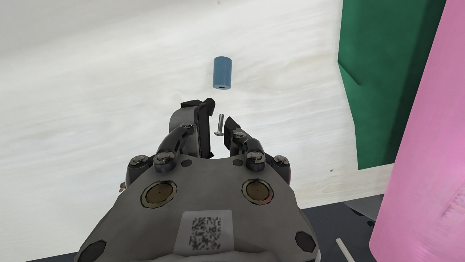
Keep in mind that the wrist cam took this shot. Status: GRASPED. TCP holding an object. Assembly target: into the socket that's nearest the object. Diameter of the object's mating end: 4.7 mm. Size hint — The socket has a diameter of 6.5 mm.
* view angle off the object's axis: 85°
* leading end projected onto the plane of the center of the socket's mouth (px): (223,86)
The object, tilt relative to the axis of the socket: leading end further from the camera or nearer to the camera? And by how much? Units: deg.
Can't tell exactly from this view: somewhere between 28° nearer and 12° further. I'd look again from closer, or from another side.
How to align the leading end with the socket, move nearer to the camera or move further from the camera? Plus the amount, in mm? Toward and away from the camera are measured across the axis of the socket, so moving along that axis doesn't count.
Hard to tell from this view: probably between 1 mm further and 17 mm further. I'd look again from closer, or from another side.
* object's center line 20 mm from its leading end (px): (219,133)
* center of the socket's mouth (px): (221,87)
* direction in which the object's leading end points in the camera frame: [0.13, -0.99, -0.02]
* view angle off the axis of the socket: 75°
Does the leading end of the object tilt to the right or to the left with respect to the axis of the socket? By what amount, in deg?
right, 4°
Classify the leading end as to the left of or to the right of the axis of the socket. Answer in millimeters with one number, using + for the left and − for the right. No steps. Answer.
-2
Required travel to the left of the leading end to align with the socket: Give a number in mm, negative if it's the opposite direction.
2
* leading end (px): (221,114)
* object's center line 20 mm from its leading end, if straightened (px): (220,133)
